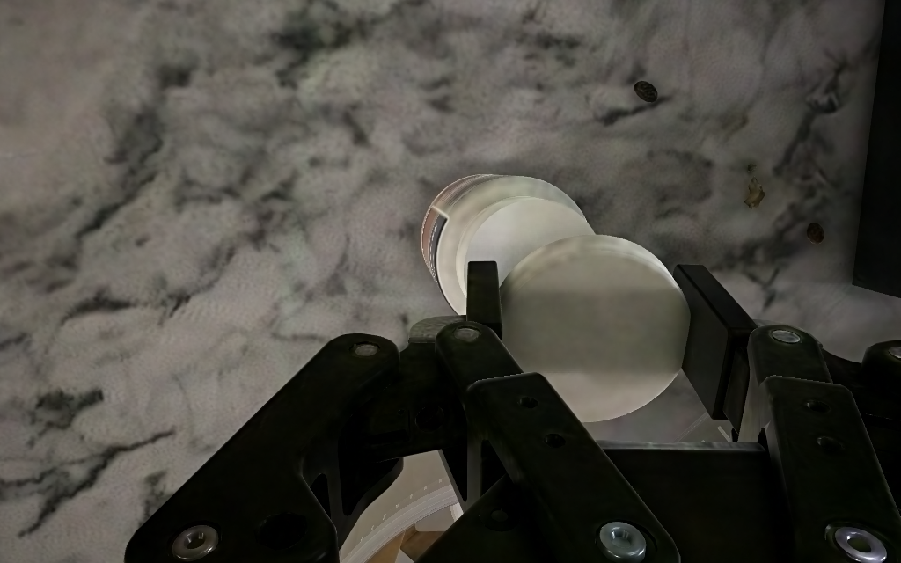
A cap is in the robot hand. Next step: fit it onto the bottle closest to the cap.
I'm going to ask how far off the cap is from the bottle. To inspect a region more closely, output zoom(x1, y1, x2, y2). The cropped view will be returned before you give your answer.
zoom(350, 120, 740, 510)
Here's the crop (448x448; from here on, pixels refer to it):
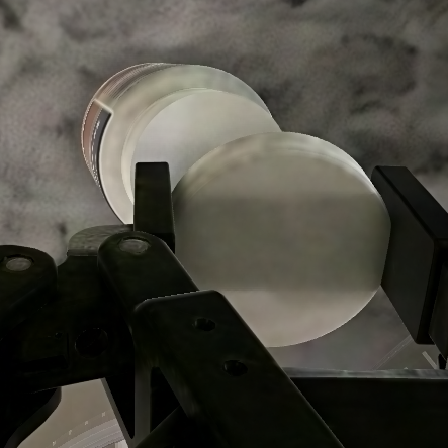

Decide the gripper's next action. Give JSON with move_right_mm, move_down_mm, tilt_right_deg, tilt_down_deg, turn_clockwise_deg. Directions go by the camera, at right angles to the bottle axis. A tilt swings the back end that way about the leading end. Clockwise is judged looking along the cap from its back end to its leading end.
{"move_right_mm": -6.2, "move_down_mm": -8.5, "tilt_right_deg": 7, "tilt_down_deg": -16, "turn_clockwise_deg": 0}
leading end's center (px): (268, 231)
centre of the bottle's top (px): (211, 173)
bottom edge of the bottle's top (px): (209, 253)
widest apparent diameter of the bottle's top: 165 px
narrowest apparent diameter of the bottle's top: 155 px
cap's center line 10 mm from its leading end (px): (277, 255)
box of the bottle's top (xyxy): [129, 90, 291, 253]
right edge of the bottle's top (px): (291, 172)
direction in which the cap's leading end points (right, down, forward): [0.01, -0.43, 0.90]
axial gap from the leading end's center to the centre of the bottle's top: 0.028 m
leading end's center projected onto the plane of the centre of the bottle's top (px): (235, 206)
